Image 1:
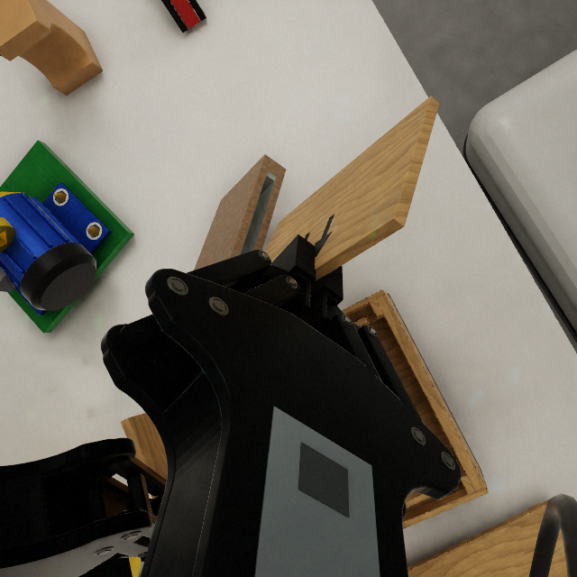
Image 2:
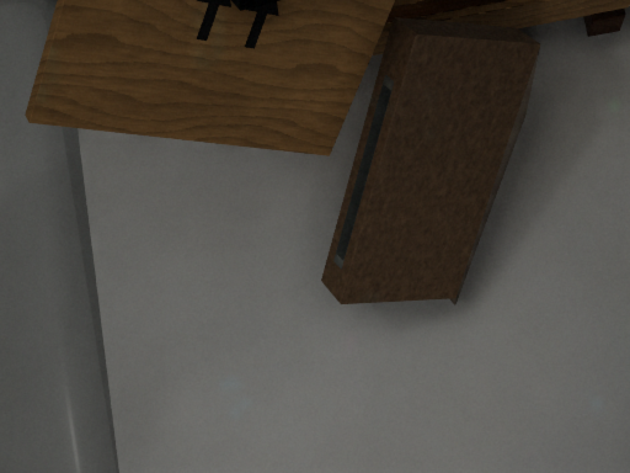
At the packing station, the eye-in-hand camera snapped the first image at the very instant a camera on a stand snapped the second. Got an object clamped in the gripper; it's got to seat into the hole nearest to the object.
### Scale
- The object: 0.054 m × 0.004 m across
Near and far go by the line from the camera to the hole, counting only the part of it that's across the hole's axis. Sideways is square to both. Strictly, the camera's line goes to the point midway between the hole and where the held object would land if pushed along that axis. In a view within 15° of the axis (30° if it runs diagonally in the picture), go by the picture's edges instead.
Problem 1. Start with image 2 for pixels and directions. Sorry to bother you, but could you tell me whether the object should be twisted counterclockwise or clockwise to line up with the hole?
Counterclockwise
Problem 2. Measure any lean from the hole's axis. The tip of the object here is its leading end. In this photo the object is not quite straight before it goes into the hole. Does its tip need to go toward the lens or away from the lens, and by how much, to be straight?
Toward the lens, 4°
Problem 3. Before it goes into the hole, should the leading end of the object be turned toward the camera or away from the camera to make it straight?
toward
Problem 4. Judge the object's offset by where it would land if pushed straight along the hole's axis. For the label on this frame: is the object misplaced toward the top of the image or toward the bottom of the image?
Top
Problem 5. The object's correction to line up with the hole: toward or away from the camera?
Away
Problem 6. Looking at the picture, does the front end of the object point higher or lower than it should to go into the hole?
lower
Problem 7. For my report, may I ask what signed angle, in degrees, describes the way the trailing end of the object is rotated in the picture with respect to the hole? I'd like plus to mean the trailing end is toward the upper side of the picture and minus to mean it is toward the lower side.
+5°
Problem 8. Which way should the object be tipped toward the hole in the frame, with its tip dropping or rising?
rising
